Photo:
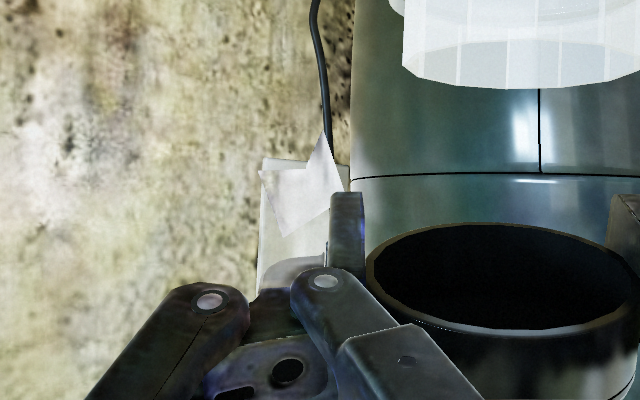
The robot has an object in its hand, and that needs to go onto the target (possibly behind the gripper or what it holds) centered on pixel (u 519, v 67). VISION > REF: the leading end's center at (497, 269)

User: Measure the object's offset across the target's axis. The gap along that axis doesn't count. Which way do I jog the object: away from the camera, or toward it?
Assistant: away
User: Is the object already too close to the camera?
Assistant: Yes
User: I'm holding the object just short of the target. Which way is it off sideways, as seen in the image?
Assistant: Left.
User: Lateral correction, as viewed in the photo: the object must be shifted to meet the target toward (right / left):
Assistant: Right
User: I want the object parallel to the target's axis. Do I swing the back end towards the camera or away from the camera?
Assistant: Towards
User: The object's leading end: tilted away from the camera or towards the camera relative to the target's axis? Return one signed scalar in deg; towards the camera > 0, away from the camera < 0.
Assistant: 21
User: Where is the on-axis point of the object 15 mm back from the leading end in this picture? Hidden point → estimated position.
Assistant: (494, 334)
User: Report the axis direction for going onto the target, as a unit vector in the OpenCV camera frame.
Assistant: [0.05, -1.00, 0.03]
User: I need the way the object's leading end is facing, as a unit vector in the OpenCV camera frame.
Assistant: [-0.03, -0.95, -0.33]
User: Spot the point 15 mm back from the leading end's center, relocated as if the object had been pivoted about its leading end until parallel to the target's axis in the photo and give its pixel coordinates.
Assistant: (494, 343)
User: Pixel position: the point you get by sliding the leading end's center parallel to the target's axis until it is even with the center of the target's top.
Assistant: (506, 61)
